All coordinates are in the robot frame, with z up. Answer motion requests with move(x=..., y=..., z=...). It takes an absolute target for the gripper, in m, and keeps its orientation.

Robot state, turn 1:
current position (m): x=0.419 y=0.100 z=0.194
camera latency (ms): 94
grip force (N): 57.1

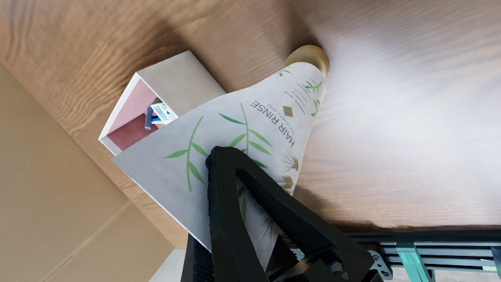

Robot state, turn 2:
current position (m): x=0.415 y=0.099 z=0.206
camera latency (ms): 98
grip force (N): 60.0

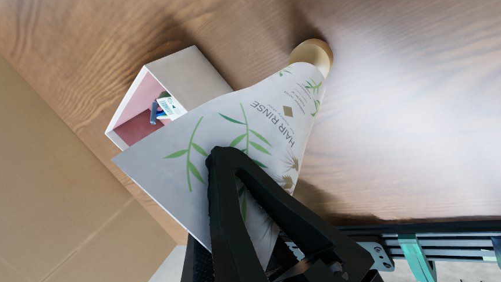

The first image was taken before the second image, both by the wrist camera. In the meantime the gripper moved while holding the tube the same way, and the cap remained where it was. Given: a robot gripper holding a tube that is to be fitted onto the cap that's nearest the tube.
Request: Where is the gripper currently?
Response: x=0.415 y=0.099 z=0.206
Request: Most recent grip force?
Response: 60.0 N
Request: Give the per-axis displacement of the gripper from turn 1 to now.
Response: x=-0.004 y=-0.001 z=0.012
